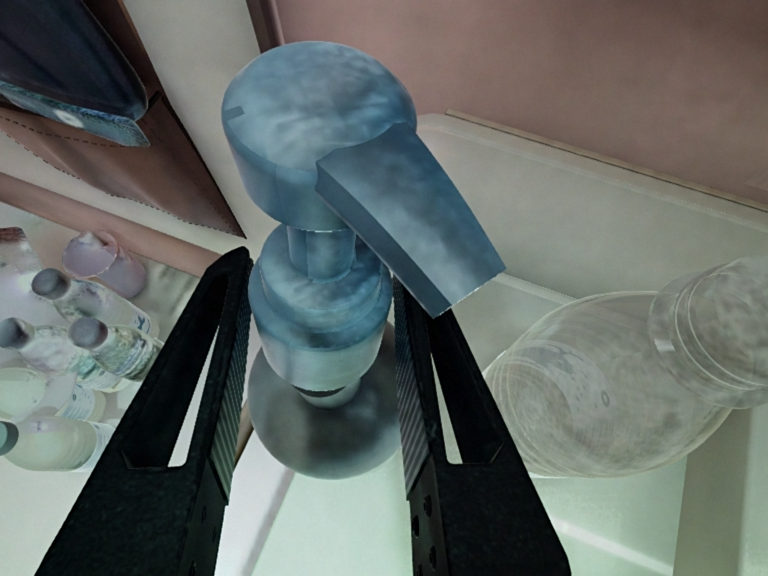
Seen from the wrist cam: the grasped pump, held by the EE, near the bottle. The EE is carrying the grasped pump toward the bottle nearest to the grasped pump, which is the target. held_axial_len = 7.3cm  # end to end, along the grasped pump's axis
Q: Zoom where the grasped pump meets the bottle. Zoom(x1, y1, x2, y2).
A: zoom(70, 50, 540, 520)
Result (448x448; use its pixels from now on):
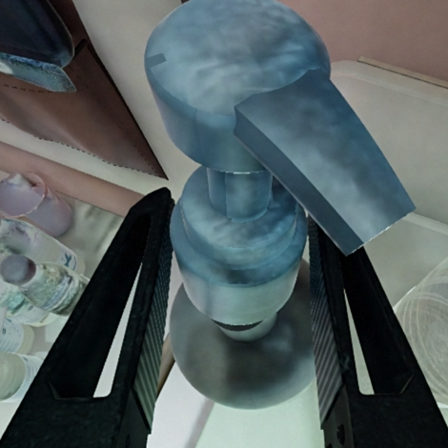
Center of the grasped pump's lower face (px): (240, 271)
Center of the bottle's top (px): (239, 296)
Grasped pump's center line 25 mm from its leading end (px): (240, 224)
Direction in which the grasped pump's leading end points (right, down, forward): [-0.12, 0.50, 0.86]

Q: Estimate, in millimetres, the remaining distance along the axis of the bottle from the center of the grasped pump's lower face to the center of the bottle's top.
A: Can't tell exactly from nearly end-on: roughly 32 to 48 mm. A look from the side would help.
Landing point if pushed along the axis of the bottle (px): (252, 300)

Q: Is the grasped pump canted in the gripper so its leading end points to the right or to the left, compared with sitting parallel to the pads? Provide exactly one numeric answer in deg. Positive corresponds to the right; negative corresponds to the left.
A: 0

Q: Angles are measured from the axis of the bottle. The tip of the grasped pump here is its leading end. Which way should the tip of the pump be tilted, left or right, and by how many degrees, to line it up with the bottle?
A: Right, 6 degrees

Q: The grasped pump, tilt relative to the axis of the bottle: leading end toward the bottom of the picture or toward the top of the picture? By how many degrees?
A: Down, 8 degrees

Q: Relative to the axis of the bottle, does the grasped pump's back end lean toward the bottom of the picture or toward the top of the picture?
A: Up

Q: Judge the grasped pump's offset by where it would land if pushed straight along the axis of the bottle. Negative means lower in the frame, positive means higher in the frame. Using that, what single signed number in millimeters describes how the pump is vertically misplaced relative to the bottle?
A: -1.5 mm

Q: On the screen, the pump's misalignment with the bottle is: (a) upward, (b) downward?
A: (b) downward

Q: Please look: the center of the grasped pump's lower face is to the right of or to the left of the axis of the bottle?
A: Right

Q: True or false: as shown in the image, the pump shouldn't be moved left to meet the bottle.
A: False
